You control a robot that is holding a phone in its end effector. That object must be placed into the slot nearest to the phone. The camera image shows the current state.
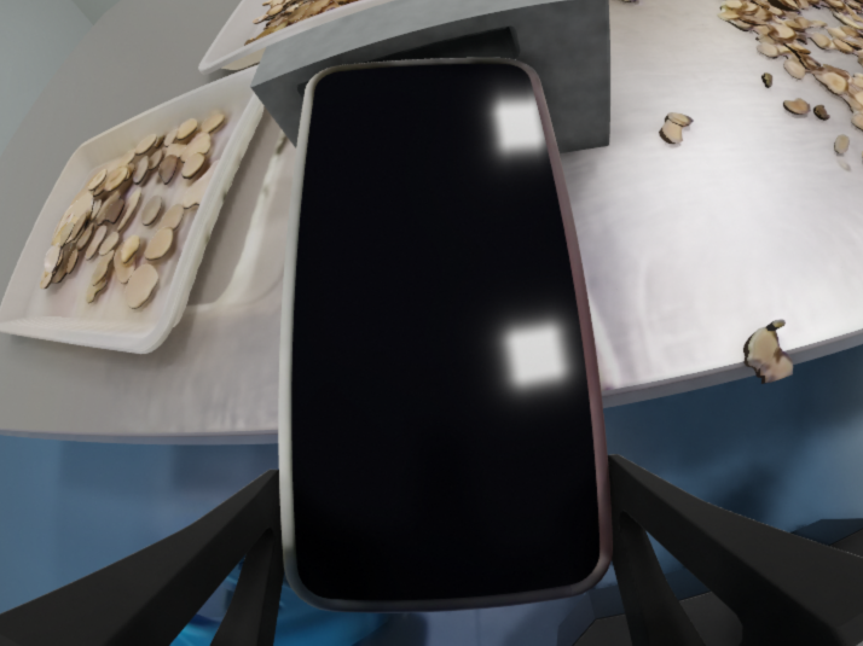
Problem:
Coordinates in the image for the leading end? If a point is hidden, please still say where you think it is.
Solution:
[421, 67]
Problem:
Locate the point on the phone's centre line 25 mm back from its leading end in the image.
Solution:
[424, 118]
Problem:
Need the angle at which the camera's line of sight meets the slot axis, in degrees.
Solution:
34
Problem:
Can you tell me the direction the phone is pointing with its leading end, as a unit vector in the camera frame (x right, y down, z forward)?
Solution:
[-0.05, -0.95, 0.32]
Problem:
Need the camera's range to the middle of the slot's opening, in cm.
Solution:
17.0 cm
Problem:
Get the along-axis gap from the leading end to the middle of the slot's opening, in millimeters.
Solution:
3.1
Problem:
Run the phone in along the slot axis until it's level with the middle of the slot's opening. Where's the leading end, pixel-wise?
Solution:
[421, 63]
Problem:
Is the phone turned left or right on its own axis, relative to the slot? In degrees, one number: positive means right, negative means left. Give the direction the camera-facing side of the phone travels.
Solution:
15
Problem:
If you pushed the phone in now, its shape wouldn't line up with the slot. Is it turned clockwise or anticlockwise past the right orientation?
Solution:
It's turned clockwise past it.
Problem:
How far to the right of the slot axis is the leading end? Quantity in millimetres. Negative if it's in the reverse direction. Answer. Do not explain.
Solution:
6.0
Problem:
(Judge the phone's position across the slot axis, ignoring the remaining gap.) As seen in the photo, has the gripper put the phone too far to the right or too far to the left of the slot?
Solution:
It has put it too far to the right.
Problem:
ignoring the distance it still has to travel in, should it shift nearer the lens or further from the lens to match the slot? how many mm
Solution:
further from the lens, 1.8 mm
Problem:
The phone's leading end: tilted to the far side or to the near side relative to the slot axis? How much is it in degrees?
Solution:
8 degrees to the near side
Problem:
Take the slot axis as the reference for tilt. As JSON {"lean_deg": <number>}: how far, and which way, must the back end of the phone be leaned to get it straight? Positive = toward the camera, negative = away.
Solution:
{"lean_deg": 8}
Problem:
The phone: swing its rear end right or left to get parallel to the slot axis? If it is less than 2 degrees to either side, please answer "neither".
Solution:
neither
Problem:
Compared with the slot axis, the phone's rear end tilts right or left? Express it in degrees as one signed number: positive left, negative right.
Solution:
-1
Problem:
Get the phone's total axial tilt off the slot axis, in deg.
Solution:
8
